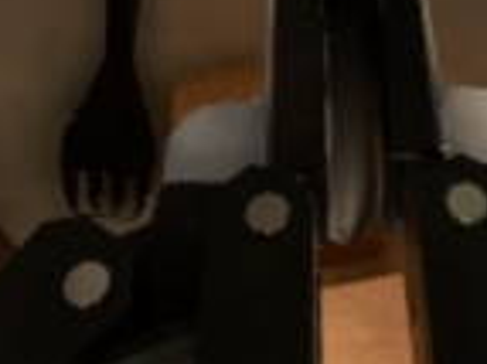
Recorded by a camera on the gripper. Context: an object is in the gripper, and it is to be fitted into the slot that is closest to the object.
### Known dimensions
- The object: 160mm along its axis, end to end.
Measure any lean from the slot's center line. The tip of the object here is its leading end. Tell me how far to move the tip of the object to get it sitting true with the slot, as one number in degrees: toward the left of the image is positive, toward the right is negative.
-12°
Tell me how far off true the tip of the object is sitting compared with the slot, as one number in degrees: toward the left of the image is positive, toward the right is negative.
12°
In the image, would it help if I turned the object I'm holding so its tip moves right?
Yes
